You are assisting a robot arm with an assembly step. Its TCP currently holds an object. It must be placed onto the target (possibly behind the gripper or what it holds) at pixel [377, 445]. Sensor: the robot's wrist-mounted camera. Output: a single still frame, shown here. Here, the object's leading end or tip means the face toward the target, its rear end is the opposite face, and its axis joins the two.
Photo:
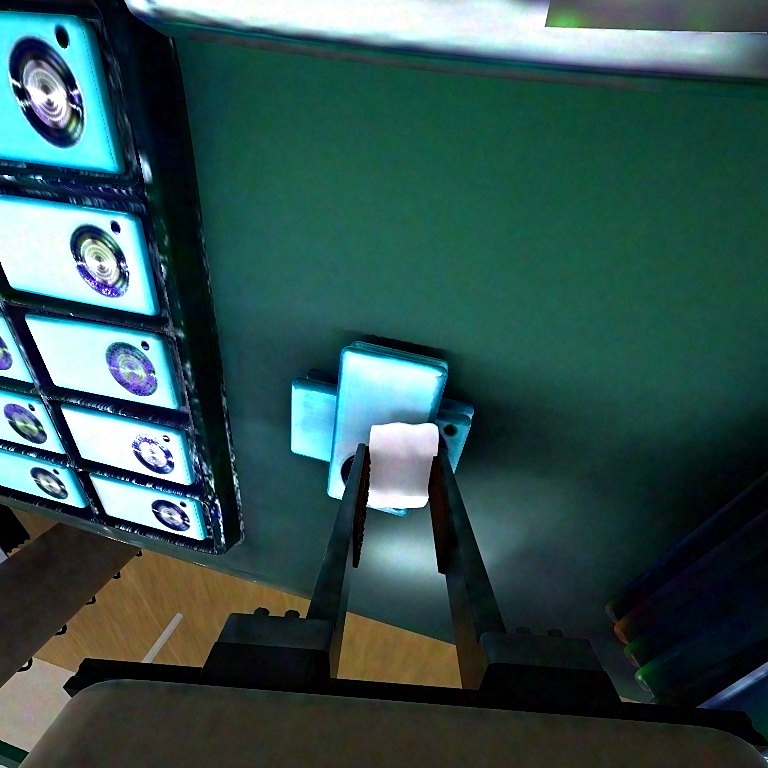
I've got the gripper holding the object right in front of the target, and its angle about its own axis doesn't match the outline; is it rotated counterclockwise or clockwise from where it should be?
It's rotated 6° counterclockwise from where it should be.

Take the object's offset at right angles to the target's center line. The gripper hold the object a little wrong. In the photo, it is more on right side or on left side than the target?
Right side

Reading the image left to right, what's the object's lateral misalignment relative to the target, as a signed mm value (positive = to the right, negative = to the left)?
+16 mm

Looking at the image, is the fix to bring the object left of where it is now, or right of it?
The fix is to bring it left.

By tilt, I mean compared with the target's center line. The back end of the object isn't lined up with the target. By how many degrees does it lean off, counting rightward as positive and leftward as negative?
+9°

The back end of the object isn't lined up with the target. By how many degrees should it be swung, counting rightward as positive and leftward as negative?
-9°

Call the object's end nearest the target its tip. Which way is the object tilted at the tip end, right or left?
Left

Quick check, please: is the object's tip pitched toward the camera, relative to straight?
Yes
